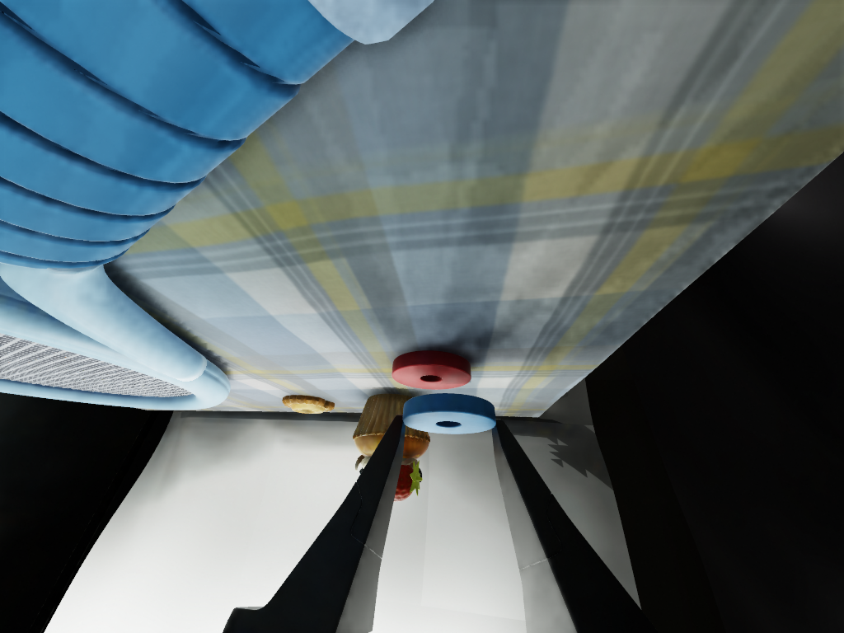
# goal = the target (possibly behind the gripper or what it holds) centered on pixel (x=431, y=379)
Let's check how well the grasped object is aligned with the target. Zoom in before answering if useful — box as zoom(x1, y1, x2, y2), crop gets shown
zoom(310, 270, 550, 510)
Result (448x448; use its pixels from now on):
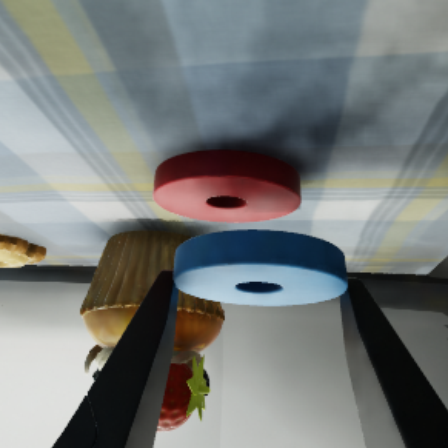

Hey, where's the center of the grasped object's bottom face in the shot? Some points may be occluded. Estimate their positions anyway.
(258, 256)

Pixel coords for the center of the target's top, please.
(226, 203)

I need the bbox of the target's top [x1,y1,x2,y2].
[152, 176, 302, 223]

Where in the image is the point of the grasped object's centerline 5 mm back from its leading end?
(258, 276)

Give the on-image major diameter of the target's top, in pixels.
150 px

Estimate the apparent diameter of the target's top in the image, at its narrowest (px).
46 px

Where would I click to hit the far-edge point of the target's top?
(227, 223)

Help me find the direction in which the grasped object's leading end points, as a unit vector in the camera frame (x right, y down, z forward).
[0.05, -0.82, 0.57]

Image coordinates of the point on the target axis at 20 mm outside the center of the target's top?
(224, 274)

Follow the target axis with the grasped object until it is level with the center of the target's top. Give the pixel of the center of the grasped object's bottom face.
(258, 194)

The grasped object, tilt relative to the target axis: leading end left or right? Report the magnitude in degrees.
0°

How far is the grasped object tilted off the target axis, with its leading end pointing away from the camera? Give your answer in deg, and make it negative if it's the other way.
4

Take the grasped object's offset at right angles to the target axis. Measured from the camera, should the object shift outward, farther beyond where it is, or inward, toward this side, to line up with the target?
Outward

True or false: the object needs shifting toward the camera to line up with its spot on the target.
False
